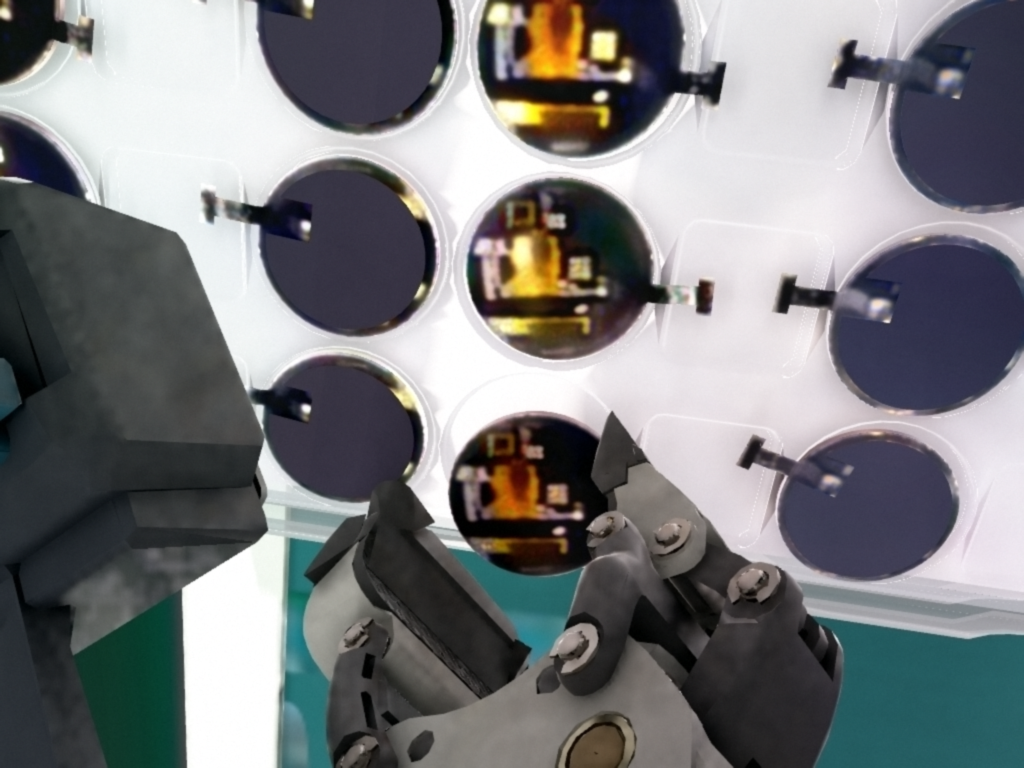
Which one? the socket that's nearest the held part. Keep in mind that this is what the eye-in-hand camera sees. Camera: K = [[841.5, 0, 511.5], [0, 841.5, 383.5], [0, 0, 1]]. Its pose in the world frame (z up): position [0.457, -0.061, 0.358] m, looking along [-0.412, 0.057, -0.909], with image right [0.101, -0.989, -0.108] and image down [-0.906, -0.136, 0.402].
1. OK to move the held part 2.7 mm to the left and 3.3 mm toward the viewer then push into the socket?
Not yet. Swing the held part's tail end 5.2° away from the viewer, pivoting on its leading end. Then make that move, and guide it straight in.
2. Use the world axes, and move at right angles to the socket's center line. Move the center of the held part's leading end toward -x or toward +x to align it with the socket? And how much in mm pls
+x, 3.4 mm
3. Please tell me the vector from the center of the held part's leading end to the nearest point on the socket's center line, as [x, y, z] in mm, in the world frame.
[3.4, 2.6, 0.0]
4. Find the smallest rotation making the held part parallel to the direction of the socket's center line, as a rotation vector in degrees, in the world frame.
[0, -5, 0]
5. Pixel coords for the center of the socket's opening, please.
(532,458)
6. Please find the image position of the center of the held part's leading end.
(537,493)
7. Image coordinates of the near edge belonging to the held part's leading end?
(551,411)
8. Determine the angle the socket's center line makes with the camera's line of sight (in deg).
29.2°
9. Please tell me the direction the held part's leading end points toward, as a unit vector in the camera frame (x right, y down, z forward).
[0.09, -0.32, 0.94]
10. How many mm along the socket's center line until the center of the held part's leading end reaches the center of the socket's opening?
11.8 mm
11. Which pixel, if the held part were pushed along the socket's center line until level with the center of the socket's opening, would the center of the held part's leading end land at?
(541,470)
